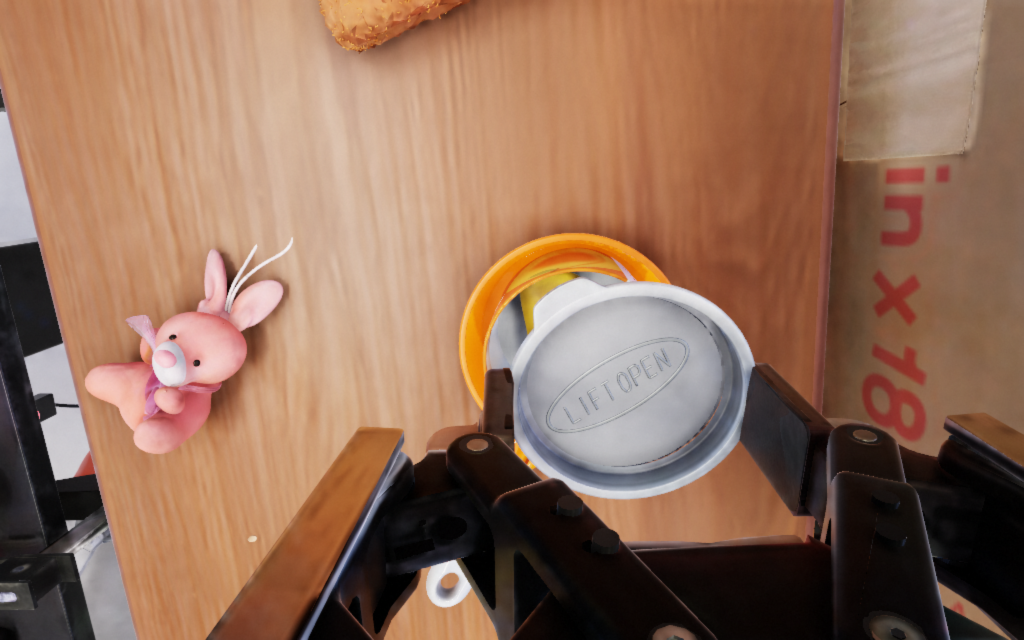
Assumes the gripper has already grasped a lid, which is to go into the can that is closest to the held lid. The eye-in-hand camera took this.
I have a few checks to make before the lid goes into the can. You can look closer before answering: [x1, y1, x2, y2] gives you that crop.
[350, 120, 760, 530]
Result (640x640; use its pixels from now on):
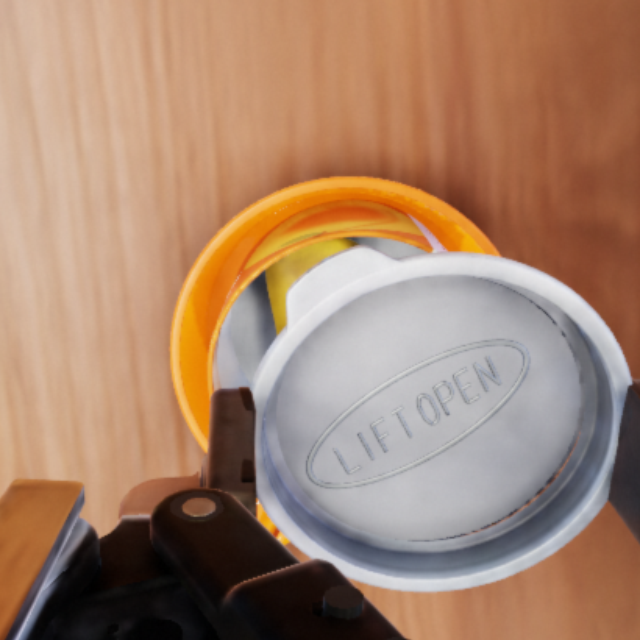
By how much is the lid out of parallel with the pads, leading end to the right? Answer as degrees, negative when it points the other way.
0
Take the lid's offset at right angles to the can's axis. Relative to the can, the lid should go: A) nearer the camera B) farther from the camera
B
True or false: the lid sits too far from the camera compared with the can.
False
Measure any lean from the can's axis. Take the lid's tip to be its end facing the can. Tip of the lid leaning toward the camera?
Yes
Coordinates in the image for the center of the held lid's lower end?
(428, 412)
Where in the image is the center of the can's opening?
(355, 376)
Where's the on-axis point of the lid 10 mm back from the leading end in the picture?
(438, 441)
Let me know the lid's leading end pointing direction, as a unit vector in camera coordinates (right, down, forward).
[-0.01, -0.40, 0.92]
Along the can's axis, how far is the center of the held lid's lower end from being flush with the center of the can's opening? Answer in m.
0.0348 m
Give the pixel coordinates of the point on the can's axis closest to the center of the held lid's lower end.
(364, 434)
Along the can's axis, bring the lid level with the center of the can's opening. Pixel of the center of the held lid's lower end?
(407, 357)
